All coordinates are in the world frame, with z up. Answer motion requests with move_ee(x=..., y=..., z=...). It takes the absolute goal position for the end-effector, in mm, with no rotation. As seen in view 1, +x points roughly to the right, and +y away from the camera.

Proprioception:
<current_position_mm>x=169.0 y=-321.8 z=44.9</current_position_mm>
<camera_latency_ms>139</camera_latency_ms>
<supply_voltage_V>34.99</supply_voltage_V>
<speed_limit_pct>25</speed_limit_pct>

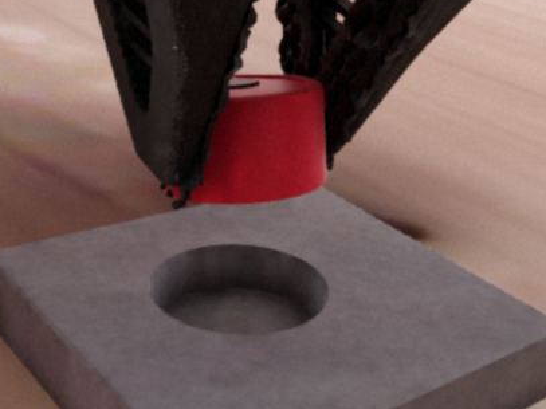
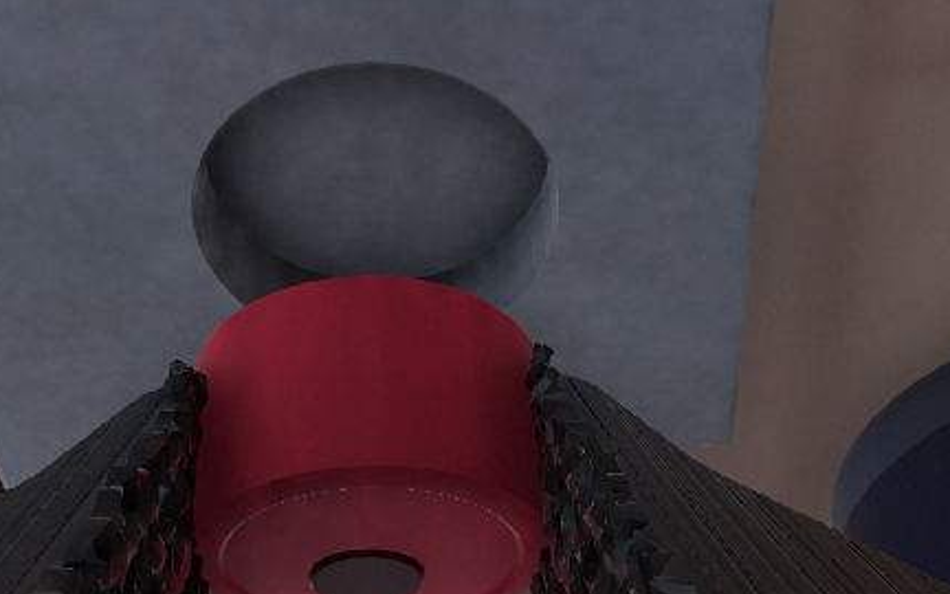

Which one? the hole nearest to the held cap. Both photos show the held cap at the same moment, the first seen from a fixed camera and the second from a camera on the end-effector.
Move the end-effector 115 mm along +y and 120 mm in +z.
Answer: move_ee(x=169.0, y=-206.8, z=164.9)

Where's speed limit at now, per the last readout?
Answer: 25%
